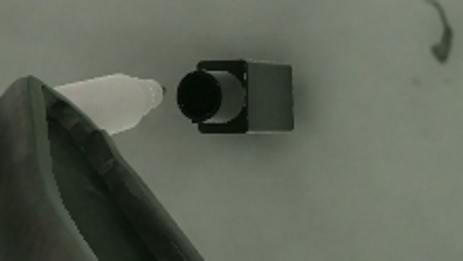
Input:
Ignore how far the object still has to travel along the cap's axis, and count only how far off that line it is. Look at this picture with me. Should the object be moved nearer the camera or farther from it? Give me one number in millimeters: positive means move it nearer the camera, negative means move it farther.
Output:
+3.0 mm

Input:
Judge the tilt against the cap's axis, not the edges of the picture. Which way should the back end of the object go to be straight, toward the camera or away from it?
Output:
Away from the camera, by 5°.

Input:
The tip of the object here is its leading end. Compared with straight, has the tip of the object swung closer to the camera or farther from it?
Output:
farther

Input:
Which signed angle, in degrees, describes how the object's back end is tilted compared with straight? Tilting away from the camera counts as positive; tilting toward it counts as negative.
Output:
-5°

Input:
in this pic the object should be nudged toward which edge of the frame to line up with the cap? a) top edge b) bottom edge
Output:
b

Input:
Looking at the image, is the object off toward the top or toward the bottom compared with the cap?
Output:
It's off toward the top of the image.

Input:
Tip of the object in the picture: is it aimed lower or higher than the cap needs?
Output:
higher

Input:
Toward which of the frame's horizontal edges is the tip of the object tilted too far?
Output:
Toward the top edge
